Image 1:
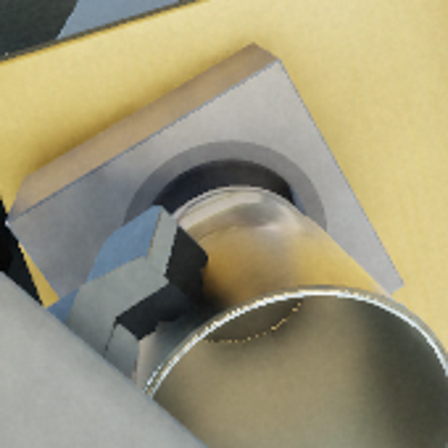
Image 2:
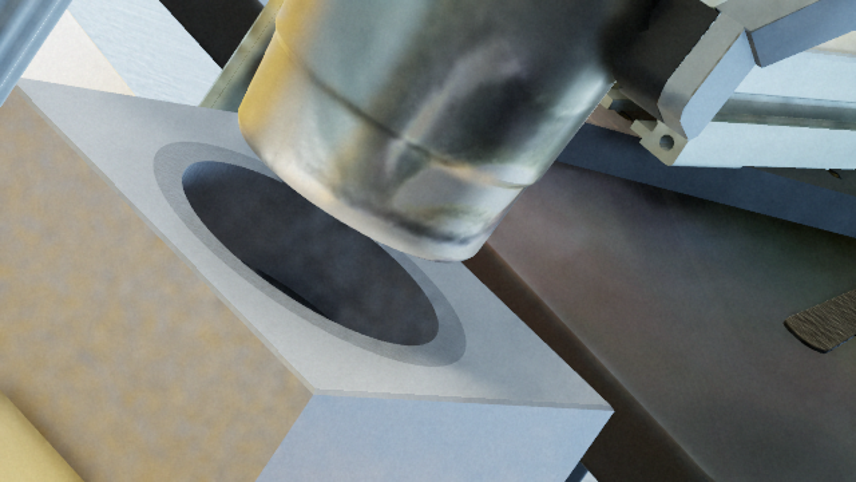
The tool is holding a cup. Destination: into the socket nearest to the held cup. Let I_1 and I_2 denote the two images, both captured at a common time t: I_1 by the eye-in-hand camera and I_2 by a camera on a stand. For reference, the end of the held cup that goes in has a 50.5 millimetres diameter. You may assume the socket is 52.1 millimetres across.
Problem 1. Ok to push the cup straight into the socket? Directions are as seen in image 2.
No. Swing the cup's tail end 2° to the near side, pivoting on its leading end. Then slide it straight in.
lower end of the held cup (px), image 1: (233, 263)
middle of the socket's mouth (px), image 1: (226, 242)
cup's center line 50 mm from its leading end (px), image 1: (274, 373)
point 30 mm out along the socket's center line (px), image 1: (244, 288)
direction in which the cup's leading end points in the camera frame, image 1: [-0.18, -0.21, 0.96]
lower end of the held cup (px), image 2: (352, 188)
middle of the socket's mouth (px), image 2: (311, 251)
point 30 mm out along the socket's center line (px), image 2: (403, 112)
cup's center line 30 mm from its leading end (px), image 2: (442, 42)
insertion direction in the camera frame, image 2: [-0.53, 0.79, 0.30]
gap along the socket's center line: 14 mm
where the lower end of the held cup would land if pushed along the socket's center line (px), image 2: (311, 250)
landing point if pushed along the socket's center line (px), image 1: (225, 243)
